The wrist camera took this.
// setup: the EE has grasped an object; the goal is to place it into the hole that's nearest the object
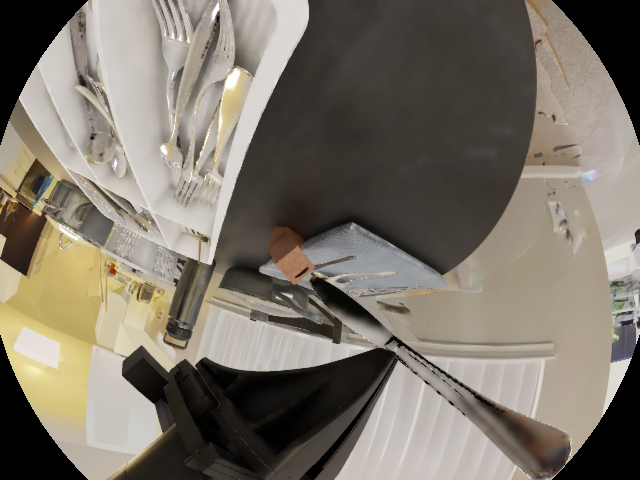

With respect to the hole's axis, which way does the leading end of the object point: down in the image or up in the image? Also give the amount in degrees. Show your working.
Leading end at (310, 277)
50 mm back along its center line: (336, 300)
If it were straight, that would be at (330, 305)
The difference has a component of 3.7 px up in the image
At about 1.08 px/mm, that's 3.7 / 1.08 = 3.4 mm
Its back end leans asin(3.4 / 50) = 4° that way, so its leading end points down in the image
Final answer: Down, 4°
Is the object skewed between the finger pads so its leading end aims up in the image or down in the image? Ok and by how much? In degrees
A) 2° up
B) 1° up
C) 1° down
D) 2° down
A
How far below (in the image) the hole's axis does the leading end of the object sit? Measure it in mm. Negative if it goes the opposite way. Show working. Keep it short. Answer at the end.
Leading end at (310, 277), hole at (302, 273)
Gap along the axis ≈ 30.1 mm
Pushed straight in, it lands at (302, 265)
Its miss has a component of 7.1 px up in the image
Scale that way ≈ 0.85 px/mm
Offset = 7.1 / 0.85 = 8.4 mm
Final answer: -8.4
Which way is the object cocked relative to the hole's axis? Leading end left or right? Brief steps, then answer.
Leading end at (310, 277)
50 mm back along its center line: (336, 300)
If it were straight, that would be at (330, 305)
The difference has a component of 6.4 px right
At about 1.23 px/mm, that's 6.4 / 1.23 = 5.2 mm
Its back end leans asin(5.2 / 50) = 6° that way, so its leading end points left
Final answer: Left
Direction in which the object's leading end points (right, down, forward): [-0.43, -0.20, 0.88]
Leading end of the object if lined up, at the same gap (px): (310, 285)
